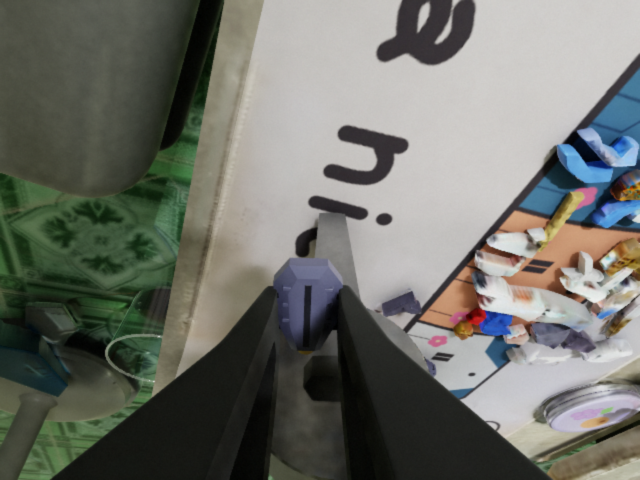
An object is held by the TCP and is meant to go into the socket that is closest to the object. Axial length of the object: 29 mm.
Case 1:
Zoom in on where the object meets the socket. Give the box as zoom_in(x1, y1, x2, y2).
zoom_in(170, 220, 420, 470)
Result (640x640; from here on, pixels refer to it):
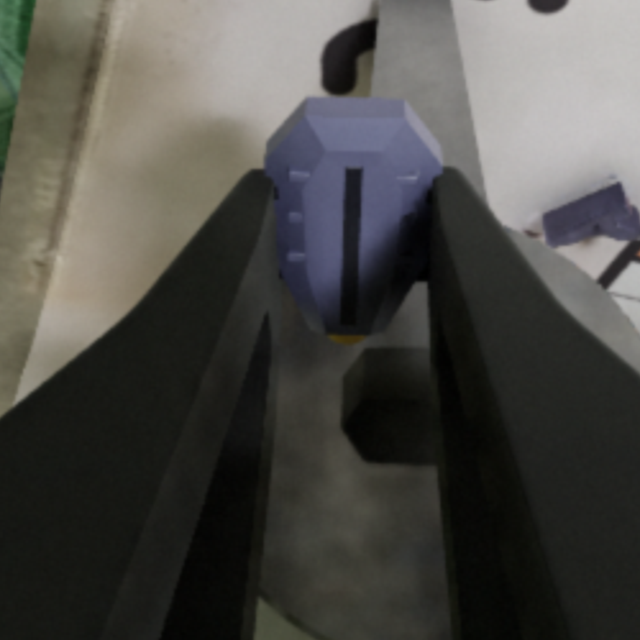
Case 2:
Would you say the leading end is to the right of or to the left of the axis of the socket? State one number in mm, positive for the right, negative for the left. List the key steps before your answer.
Leading end at (347, 329), socket at (432, 403)
Gap along the axis ≈ 17.1 mm
Pushed straight in, it lands at (344, 403)
Its miss has a component of 87.7 px to the left
Scale that way ≈ 8.13 px/mm
Offset = 87.7 / 8.13 = 10.8 mm
Final answer: -10.8
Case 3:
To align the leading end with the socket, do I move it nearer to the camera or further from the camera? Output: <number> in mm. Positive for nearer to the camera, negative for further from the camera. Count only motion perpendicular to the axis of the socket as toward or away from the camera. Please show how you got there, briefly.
Leading end at (347, 329), socket at (432, 403)
Gap along the axis ≈ 17.1 mm
Pushed straight in, it lands at (344, 403)
Its miss has a component of 9.1 px nearer to the camera
Scale that way ≈ 7.59 px/mm
Offset = 9.1 / 7.59 = 1.2 mm
Final answer: -1.2
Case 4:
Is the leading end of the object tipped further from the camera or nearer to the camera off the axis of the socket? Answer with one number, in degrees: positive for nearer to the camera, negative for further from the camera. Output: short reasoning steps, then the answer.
Leading end at (347, 329)
20 mm back along its center line: (352, 179)
If it were straight, that would be at (351, 223)
The difference has a component of 49.4 px further from the camera
At about 7.97 px/mm, that's 49.4 / 7.97 = 6.2 mm
Its back end leans asin(6.2 / 20) = 18° that way, so its leading end points nearer to the camera
Final answer: 18
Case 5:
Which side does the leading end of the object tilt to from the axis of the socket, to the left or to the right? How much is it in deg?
right, 2°
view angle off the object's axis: 49°
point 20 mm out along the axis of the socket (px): (446, 317)
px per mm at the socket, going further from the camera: 7.6
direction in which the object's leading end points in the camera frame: [-0.04, 0.89, 0.45]
